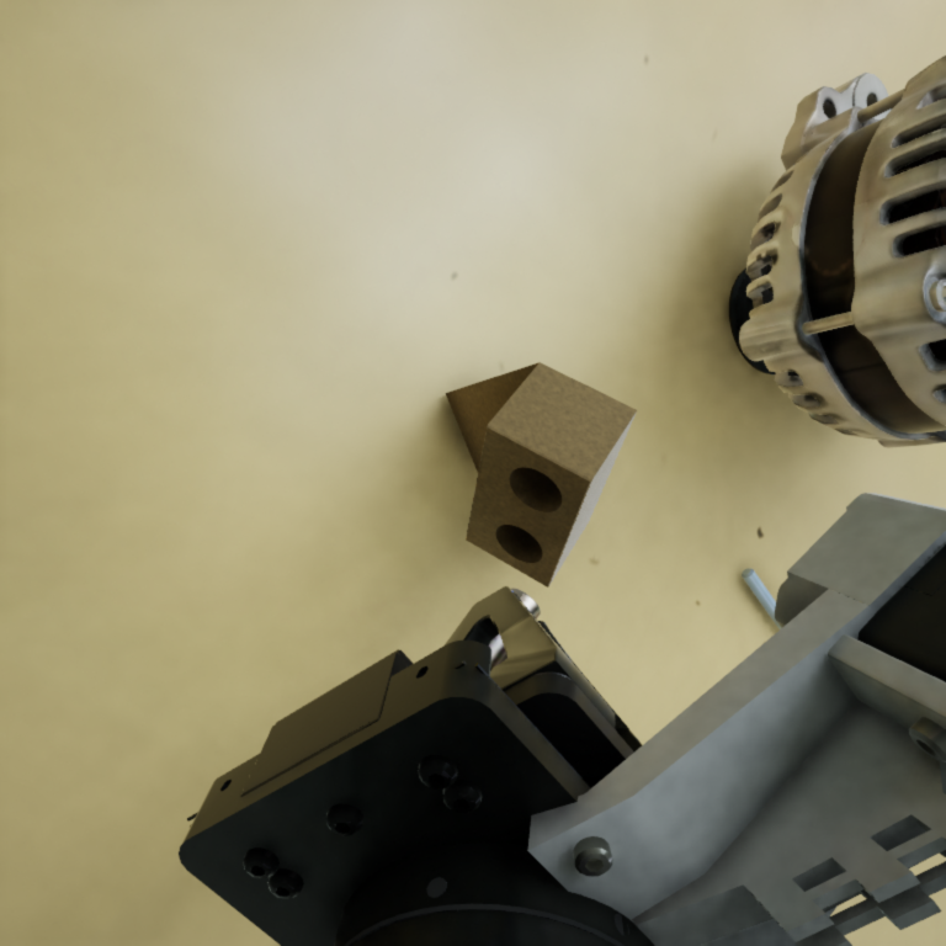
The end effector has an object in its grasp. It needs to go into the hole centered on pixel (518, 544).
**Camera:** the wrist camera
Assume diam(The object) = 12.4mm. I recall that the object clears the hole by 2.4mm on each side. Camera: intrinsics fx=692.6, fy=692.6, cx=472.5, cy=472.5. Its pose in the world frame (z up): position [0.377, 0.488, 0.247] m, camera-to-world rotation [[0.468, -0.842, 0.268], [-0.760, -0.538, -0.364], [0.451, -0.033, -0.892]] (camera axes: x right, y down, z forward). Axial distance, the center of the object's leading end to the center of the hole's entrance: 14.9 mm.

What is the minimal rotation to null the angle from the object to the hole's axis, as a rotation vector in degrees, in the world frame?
[2, 9, 0]
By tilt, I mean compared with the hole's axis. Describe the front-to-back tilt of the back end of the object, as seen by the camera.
Leaning away from the camera
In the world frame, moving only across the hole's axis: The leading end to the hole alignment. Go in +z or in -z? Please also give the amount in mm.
-z, 3.9 mm
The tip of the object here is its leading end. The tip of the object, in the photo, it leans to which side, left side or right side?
right
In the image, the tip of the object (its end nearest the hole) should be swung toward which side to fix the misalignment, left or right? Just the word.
left
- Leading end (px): (524, 600)
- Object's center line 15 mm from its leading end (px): (496, 638)
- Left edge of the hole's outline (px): (496, 529)
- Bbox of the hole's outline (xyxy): [495, 524, 542, 562]
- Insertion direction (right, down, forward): [0.52, -0.64, 0.57]
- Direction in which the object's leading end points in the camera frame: [0.60, -0.67, 0.44]
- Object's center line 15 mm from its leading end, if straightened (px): (500, 638)
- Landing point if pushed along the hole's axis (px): (546, 566)
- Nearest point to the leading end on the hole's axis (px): (495, 577)
